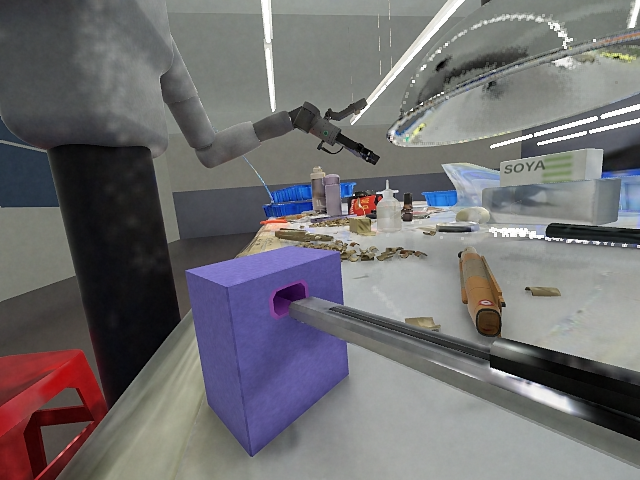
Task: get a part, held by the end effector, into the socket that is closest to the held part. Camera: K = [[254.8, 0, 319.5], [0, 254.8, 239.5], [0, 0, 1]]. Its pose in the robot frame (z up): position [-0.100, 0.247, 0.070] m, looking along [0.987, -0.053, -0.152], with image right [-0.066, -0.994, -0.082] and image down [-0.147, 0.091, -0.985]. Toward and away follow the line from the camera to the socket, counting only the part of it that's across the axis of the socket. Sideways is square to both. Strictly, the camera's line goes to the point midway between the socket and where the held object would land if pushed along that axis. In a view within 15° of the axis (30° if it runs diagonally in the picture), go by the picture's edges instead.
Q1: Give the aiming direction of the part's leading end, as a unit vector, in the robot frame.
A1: [0.80, 0.60, -0.06]

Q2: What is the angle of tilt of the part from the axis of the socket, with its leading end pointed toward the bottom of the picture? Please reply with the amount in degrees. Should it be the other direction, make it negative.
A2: 0

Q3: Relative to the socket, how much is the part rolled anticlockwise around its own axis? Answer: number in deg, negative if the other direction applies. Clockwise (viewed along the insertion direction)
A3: -5

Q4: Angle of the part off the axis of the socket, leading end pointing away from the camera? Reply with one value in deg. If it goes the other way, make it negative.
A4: 6

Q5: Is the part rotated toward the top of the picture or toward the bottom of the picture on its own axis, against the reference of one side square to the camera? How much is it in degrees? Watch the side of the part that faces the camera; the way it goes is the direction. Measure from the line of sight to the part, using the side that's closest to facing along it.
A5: 29° down

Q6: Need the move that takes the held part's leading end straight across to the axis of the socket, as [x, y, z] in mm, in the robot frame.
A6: [-0.1, 0.1, 1.6]

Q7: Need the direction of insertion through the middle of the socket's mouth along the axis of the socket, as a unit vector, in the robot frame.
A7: [0.75, 0.66, 0.00]

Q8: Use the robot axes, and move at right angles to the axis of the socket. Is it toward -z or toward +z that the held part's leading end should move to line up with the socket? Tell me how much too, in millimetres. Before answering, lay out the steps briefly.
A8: Move toward the bottom of the picture ≈ -1.3 mm, along [-0.36, 0.41, -0.84]
Move further from the camera ≈ -1.0 mm, along [0.55, -0.63, -0.55]
z: -1.3 × -0.84 + -1.0 × -0.55 = 1.6 mm
Final answer: 1.6 mm +z

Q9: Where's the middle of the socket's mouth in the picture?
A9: (290, 298)

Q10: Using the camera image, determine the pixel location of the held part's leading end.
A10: (302, 307)

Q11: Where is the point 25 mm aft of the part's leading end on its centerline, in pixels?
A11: (366, 329)

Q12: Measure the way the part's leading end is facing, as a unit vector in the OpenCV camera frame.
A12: [-0.64, -0.01, 0.77]

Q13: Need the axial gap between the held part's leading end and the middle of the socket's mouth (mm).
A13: 5.5

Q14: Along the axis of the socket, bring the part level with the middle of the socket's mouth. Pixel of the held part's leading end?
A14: (291, 303)

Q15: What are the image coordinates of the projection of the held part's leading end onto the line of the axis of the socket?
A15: (301, 302)
